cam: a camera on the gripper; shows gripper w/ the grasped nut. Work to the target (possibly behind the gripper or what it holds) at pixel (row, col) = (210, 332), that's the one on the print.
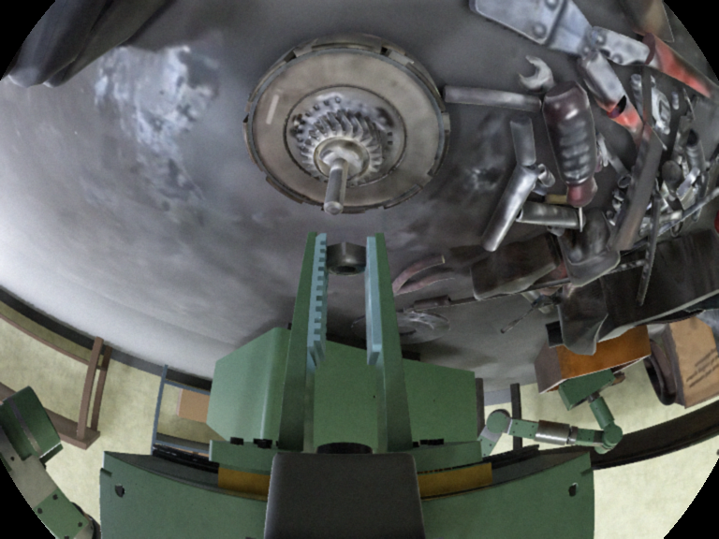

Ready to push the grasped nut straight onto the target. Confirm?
No. Swing the grasped nut's tail end 5° left and 11° closer to the camera, pivoting on its leading end. Move the grasped nut 7.8 mm left and 2.1 mm closer to the camera. Then guide it straight on.
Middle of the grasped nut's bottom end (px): [345, 251]
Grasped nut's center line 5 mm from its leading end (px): [345, 262]
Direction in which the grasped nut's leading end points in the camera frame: [-0.01, -0.94, 0.33]
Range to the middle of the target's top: 13.0 cm
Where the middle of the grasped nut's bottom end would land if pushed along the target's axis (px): [349, 215]
